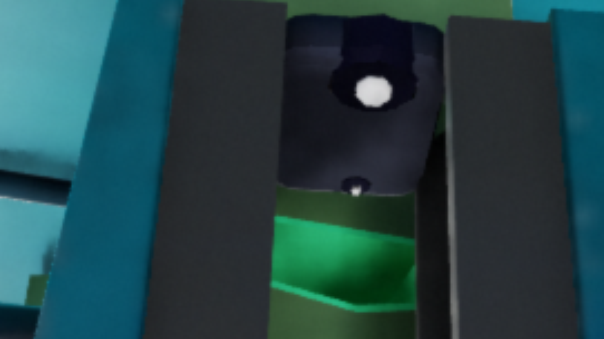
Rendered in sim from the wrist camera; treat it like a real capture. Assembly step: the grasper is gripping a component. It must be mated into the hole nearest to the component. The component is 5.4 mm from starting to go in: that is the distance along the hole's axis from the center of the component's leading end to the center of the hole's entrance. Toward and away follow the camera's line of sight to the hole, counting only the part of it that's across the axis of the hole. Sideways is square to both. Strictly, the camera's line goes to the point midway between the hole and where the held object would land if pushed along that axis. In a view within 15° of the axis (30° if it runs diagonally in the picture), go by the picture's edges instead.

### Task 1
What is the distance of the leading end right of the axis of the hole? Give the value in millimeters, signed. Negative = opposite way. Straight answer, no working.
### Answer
-3.8
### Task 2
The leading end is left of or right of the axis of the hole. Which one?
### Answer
Left
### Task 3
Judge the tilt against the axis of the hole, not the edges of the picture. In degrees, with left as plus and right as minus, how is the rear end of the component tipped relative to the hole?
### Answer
+10°
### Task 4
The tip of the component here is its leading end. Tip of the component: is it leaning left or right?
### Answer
Right.
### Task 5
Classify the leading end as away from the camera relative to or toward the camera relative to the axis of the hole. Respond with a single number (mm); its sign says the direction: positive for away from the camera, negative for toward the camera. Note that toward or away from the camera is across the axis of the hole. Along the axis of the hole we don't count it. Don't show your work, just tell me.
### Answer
4.0
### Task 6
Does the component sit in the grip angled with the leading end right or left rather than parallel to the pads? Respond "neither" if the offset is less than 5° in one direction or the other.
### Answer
neither
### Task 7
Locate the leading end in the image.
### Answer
[342, 178]
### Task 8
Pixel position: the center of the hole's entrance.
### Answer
[342, 267]
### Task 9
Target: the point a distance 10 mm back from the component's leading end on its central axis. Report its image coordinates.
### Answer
[354, 107]
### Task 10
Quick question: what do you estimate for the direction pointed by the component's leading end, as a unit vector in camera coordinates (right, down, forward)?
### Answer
[-0.10, 0.63, 0.77]
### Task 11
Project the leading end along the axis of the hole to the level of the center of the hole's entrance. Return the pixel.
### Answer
[324, 210]
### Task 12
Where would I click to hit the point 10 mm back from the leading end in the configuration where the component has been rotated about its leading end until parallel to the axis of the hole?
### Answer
[378, 113]
